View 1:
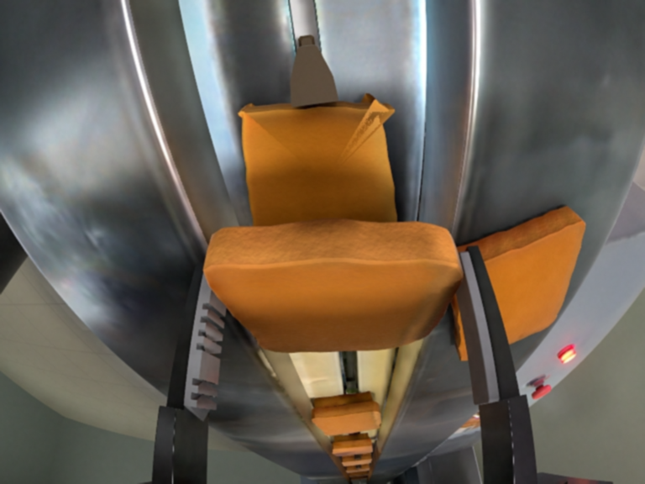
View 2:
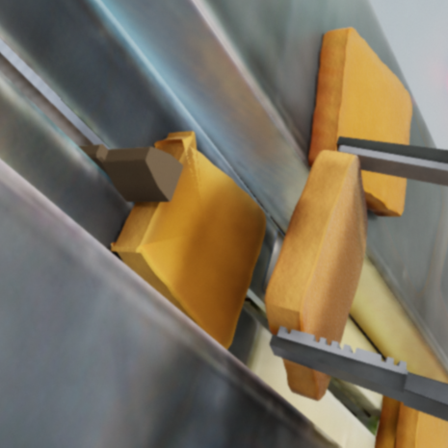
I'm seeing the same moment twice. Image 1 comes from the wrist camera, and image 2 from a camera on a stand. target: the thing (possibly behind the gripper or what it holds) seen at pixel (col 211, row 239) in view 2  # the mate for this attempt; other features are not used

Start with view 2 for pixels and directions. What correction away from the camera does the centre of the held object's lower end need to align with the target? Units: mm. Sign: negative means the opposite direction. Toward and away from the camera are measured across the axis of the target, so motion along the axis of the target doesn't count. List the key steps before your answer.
View 2: leading end at [307, 268], target at [211, 239]
View 1: leading end at [340, 292], target at [323, 194]
Let g be the gap along the axis, d the offset away from view 2's camera, and s the offset downward in view 2
s ≈ 9.9 mm
In view 2 it looks 39.1 mm out along the axis: 0.84 g + 0.55 d - 0.01 s = 39.1
In view 1 it looks 2.9 mm across the axis (right is positive): 0.48 d - 0.88 s = 2.9
Solving: g = 30.8 mm, d = 24.2 mm
So: -24.2
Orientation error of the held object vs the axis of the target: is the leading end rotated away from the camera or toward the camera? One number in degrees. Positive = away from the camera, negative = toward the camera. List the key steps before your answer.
Leading end at [307, 268]
10 mm back along its center line: [331, 274]
If it were straight, that would be at [330, 269]
The difference has a component of 2.2 px away from the camera
At about 1.04 px/mm, that's 2.2 / 1.04 = 2.1 mm
Its back end leans asin(2.1 / 10) = 12° that way, so its leading end points toward the camera
So: -12
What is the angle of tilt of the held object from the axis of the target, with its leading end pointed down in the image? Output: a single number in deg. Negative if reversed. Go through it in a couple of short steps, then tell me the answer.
Leading end at [307, 268]
10 mm back along its center line: [331, 274]
If it were straight, that would be at [330, 269]
The difference has a component of 4.7 px down in the image
At about 2.53 px/mm, that's 4.7 / 2.53 = 1.9 mm
Its back end leans asin(1.9 / 10) = 11° that way, so its leading end points up in the image
So: -11
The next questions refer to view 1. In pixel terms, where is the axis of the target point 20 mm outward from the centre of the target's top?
[326, 222]
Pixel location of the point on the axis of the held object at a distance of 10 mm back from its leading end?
[341, 316]
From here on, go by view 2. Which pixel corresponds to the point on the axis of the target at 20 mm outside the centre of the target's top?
[254, 240]
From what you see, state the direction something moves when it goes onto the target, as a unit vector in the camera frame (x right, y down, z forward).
[-0.80, 0.03, 0.60]
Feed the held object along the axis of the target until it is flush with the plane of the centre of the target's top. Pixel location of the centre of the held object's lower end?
[241, 264]
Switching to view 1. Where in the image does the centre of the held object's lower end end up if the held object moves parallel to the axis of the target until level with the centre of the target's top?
[334, 242]
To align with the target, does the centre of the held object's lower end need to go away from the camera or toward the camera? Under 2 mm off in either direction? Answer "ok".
Toward
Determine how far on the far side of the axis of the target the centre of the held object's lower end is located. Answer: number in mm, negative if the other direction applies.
26.3
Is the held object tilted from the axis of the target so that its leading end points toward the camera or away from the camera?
Toward
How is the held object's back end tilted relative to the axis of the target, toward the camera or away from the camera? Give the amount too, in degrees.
Away, 16 deg
